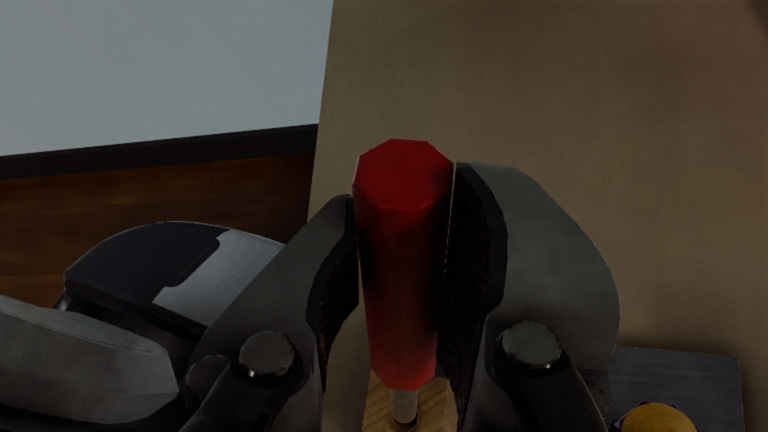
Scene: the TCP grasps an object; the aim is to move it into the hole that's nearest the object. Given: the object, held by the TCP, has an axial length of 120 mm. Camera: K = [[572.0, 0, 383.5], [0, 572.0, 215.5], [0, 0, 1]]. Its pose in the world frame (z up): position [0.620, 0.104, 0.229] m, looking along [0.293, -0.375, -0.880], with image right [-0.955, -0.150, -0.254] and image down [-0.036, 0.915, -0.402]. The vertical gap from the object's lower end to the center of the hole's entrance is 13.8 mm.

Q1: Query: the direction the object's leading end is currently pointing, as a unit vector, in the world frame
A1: [0.18, 0.28, -0.94]

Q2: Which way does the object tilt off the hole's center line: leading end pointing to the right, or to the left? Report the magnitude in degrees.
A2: left, 13°

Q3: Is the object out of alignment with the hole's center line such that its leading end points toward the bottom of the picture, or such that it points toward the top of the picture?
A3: down

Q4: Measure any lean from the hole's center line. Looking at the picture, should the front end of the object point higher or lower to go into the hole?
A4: higher

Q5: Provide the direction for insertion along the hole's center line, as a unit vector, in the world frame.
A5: [0.00, 0.00, -1.00]

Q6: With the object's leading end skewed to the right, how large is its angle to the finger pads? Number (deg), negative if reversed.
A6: 1

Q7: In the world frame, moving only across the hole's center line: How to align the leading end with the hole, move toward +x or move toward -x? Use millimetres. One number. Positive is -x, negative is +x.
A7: -3.6

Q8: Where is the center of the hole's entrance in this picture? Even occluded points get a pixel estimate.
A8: (403, 415)

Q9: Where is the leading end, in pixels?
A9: (404, 411)

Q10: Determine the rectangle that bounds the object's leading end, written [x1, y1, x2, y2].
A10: [391, 399, 416, 424]

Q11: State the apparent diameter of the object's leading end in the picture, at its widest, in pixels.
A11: 25 px

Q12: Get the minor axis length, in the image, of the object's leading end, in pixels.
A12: 24 px

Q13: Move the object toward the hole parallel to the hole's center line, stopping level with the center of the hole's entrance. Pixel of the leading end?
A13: (412, 415)

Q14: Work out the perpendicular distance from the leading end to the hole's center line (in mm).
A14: 3.6 mm

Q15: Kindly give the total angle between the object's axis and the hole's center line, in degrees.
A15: 19°
